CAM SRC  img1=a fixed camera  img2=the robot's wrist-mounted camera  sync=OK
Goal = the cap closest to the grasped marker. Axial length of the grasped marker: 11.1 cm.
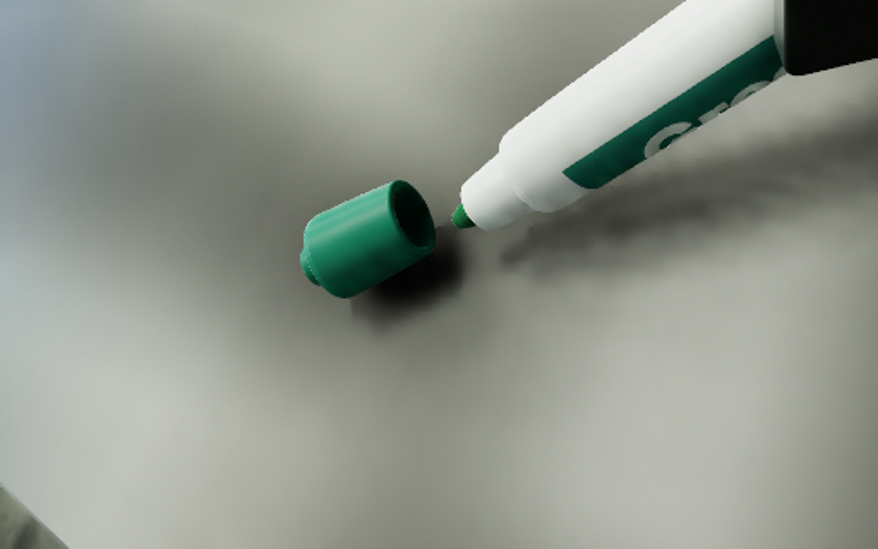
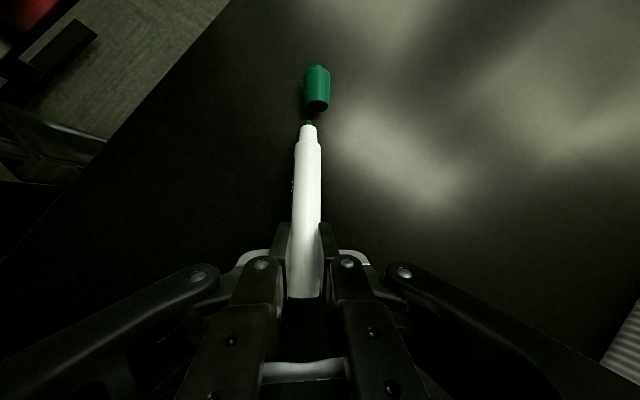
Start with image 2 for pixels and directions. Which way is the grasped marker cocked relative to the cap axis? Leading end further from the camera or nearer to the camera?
further

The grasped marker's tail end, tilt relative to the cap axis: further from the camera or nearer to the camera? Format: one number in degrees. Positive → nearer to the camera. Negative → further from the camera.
+13.7
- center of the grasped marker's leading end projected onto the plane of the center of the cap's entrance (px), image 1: [415, 239]
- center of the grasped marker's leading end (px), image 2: [308, 121]
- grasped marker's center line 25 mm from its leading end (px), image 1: [547, 161]
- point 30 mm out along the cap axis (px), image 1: [538, 160]
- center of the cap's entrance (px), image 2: [316, 107]
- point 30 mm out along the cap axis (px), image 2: [315, 148]
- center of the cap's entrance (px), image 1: [413, 217]

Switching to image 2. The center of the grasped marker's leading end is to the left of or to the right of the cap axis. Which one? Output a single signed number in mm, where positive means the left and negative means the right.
+5

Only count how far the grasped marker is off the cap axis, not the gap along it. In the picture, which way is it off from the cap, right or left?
left
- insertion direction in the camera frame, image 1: [-0.81, 0.33, 0.49]
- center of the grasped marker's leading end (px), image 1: [457, 222]
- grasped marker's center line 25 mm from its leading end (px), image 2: [307, 152]
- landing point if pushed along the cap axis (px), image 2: [309, 106]

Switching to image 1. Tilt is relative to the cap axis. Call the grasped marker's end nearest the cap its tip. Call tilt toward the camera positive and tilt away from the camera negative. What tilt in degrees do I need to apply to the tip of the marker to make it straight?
+11.0°
